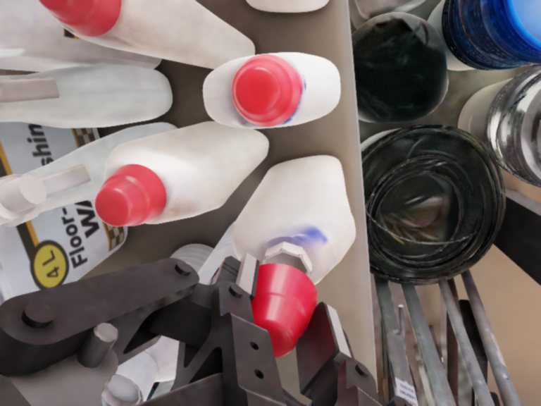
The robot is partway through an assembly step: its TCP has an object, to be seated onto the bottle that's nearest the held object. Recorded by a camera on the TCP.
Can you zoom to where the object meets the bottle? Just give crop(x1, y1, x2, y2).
crop(180, 210, 360, 390)
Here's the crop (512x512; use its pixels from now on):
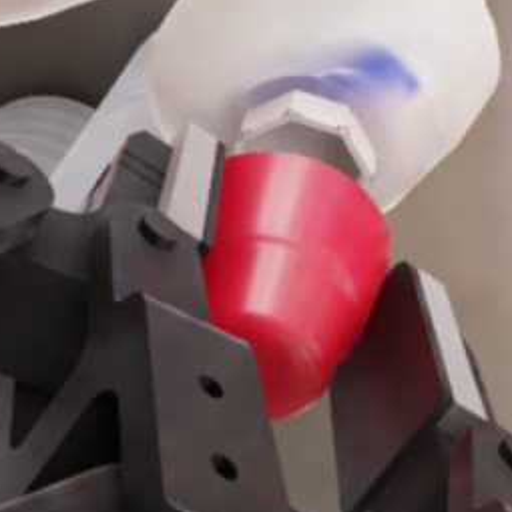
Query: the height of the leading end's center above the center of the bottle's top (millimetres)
33.3 mm
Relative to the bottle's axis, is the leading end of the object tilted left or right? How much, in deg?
0 degrees
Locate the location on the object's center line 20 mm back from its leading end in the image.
(260, 331)
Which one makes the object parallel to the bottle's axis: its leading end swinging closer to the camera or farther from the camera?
Farther
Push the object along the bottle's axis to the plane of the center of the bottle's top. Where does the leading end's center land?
(299, 147)
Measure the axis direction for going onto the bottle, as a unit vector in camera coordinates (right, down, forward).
[0.13, -0.28, 0.95]
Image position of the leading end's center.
(280, 237)
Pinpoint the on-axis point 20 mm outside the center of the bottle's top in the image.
(287, 237)
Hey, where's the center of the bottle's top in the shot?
(297, 183)
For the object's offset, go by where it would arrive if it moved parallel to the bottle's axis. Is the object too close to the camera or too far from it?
Too close
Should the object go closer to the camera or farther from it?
Farther
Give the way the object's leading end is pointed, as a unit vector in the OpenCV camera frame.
[0.16, -0.46, 0.87]
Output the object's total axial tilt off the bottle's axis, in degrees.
11 degrees
